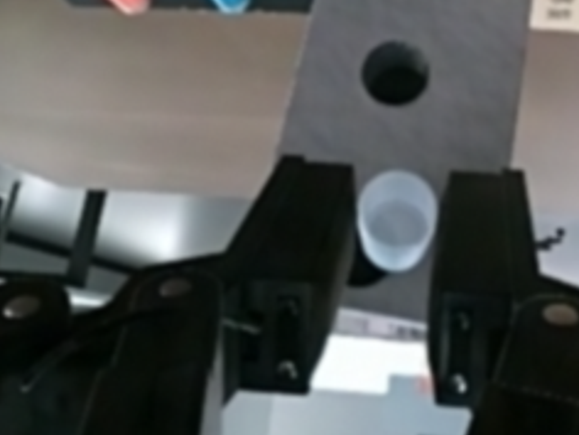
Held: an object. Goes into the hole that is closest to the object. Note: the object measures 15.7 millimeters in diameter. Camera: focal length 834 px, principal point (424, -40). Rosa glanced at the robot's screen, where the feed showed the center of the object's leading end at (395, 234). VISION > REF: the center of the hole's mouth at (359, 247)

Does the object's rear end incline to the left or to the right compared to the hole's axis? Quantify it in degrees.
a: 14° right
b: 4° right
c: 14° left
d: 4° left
b
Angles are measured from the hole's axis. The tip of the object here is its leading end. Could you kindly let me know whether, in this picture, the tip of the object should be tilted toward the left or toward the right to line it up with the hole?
The tip should be tilted toward the right.
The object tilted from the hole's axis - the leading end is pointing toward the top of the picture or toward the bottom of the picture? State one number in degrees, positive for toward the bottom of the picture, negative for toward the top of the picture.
0
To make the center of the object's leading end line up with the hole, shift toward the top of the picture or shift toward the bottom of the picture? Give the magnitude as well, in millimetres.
Down, 2.1 mm
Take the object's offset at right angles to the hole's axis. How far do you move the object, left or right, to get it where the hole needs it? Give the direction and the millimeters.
8.7 mm left
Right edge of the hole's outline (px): (397, 247)
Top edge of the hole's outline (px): (360, 208)
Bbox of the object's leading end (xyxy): [362, 200, 429, 270]
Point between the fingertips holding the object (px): (399, 210)
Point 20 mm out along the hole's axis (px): (350, 234)
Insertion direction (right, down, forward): [0.03, 0.45, 0.89]
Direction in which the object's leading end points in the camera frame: [-0.04, 0.44, 0.89]
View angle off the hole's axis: 10°
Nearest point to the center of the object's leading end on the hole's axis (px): (357, 244)
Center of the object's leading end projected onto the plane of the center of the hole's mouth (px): (396, 238)
